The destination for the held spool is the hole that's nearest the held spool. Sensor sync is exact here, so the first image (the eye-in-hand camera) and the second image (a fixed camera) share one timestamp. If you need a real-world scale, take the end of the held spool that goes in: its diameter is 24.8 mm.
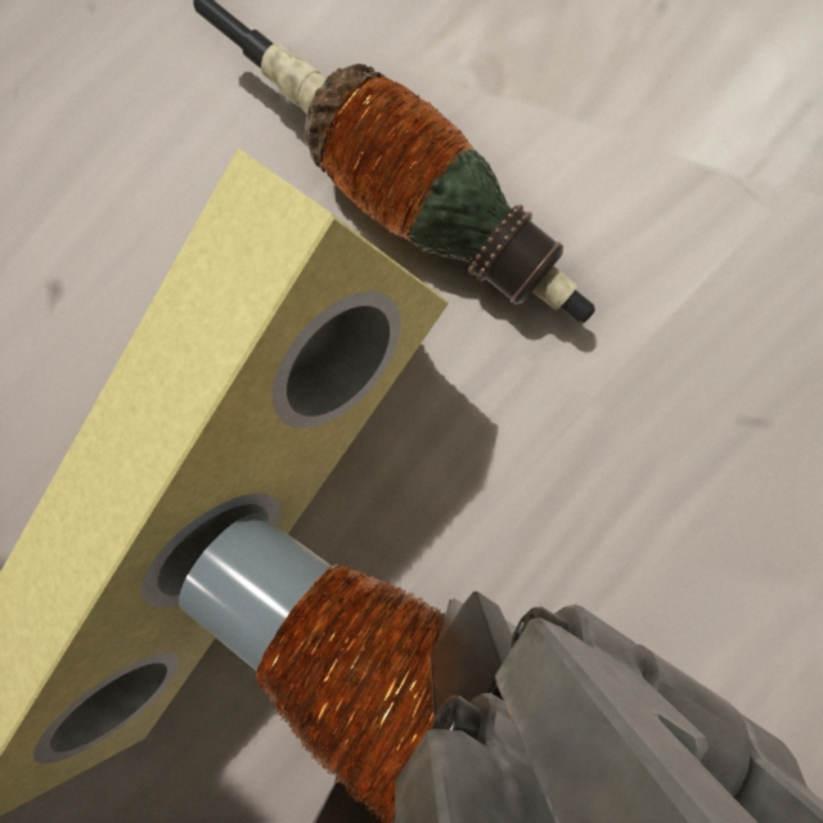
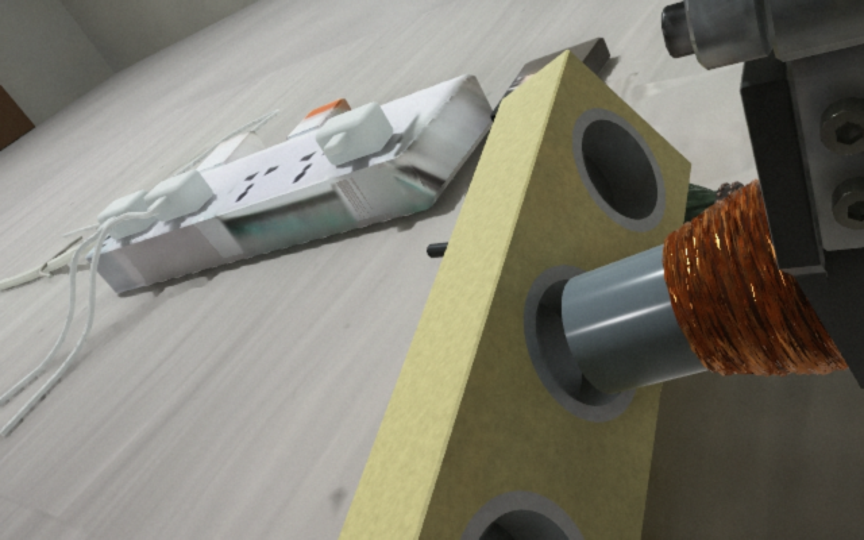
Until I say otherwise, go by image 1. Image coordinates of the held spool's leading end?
(224, 561)
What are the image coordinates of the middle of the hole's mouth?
(217, 550)
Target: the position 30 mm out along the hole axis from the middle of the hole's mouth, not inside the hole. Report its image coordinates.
(298, 654)
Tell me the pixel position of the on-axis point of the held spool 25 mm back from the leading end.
(313, 629)
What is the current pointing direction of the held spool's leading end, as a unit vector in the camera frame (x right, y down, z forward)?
[-0.83, -0.50, 0.24]
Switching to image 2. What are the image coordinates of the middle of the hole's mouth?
(584, 341)
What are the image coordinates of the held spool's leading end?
(595, 334)
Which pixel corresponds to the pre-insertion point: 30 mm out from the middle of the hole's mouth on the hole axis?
(707, 296)
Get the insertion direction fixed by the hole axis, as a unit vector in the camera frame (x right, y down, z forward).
[-0.58, 0.33, 0.75]
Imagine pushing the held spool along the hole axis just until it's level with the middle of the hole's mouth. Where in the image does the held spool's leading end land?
(582, 338)
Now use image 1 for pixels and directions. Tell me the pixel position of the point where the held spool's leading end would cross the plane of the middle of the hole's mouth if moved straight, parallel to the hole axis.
(215, 549)
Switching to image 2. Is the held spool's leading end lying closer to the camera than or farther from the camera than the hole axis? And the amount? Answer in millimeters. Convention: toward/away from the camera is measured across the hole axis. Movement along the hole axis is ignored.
0.2 mm closer
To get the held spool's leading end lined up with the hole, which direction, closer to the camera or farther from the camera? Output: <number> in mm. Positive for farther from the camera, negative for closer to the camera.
0.2
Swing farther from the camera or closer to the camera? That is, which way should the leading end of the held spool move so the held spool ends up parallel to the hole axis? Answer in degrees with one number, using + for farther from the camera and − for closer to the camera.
13
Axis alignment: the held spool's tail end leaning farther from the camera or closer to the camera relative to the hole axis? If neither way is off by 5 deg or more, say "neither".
farther
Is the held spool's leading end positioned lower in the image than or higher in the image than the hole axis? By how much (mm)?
0.6 mm higher
